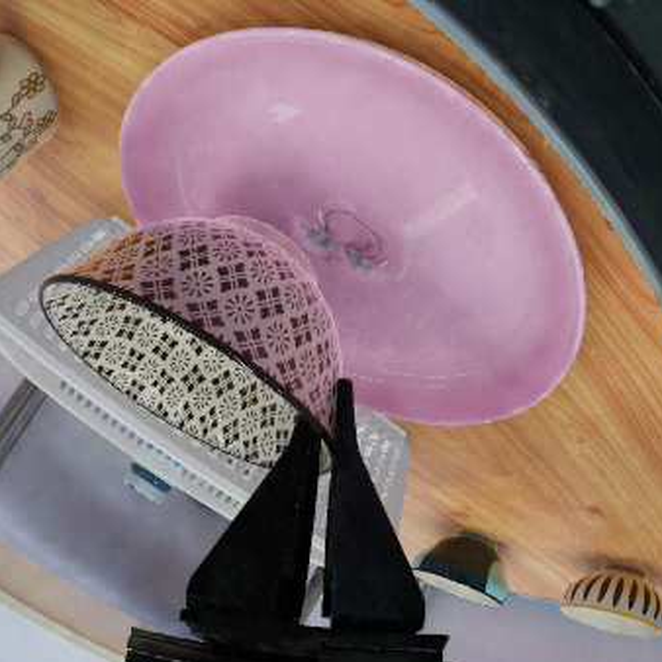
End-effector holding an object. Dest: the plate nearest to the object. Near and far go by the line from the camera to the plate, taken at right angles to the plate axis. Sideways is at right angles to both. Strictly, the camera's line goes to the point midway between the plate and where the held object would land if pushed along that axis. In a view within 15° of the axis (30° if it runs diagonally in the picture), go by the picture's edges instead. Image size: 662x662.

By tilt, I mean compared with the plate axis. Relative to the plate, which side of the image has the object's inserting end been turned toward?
Left

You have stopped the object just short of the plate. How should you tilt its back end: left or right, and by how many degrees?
Left, 4°

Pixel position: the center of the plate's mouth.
x=317, y=283

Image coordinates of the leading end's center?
x=258, y=263

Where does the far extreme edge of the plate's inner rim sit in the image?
x=255, y=352

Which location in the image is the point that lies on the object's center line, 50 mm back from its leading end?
x=193, y=366

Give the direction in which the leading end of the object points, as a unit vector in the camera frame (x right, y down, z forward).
[0.41, -0.82, 0.40]

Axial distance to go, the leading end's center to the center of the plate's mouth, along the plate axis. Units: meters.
0.0038 m

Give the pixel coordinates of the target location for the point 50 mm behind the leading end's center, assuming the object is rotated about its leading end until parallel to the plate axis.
x=185, y=362

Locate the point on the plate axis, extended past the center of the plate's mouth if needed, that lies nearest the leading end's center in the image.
x=312, y=289

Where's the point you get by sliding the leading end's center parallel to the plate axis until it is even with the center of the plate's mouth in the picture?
x=263, y=257
